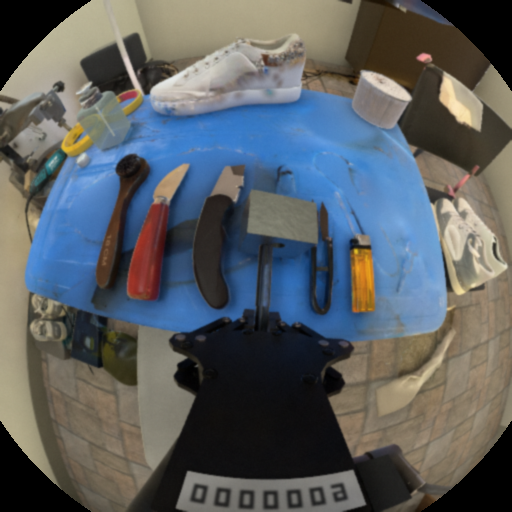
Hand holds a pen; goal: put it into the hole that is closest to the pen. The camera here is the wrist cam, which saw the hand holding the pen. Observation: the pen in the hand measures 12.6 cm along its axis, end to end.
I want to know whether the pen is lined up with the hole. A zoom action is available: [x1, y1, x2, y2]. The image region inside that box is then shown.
[210, 210, 310, 310]
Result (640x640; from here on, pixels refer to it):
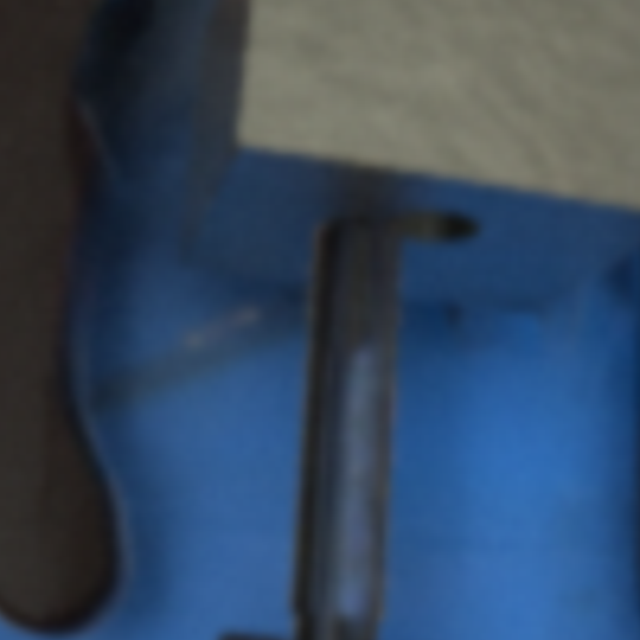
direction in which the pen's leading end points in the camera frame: [0.08, -0.96, 0.28]
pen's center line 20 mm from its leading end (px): (348, 379)
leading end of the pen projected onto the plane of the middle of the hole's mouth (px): (359, 215)

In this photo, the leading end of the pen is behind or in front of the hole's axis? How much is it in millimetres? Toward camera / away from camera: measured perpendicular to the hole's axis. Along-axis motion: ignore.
Hard to tell from this view: somewhere between 8.0 mm in front and 3.0 mm behind. A closer look or another angle would help.
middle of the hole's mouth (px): (432, 227)
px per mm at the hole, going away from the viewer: 2.6
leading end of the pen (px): (358, 225)
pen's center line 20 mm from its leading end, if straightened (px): (349, 379)
